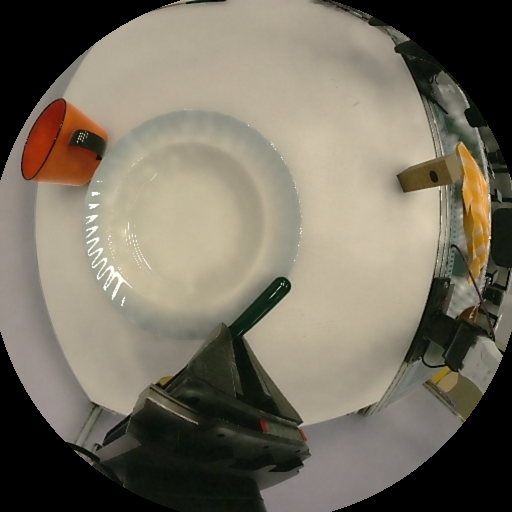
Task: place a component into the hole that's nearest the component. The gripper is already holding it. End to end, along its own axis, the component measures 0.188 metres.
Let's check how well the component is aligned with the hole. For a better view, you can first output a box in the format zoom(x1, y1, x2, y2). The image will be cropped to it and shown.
zoom(190, 150, 460, 420)
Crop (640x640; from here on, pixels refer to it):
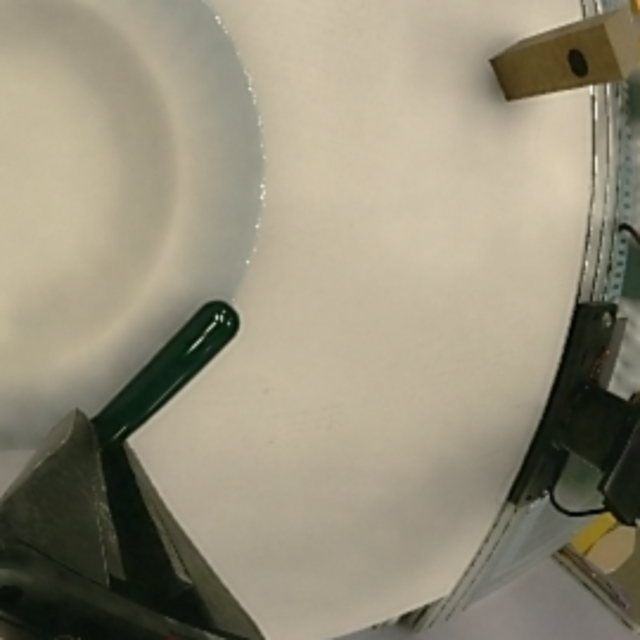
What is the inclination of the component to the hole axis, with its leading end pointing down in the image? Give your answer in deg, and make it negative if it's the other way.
-15
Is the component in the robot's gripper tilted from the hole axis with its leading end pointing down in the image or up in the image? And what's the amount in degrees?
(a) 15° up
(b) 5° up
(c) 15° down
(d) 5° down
a
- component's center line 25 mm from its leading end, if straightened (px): (160, 349)
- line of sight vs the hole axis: 30°
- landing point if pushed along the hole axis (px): (577, 62)
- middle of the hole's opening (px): (577, 63)
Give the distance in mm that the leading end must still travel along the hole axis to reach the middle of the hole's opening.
Hard to tell at this size: roughly 207 to 234 mm. A closer look would settle it.
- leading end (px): (232, 306)
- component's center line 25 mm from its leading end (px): (174, 366)
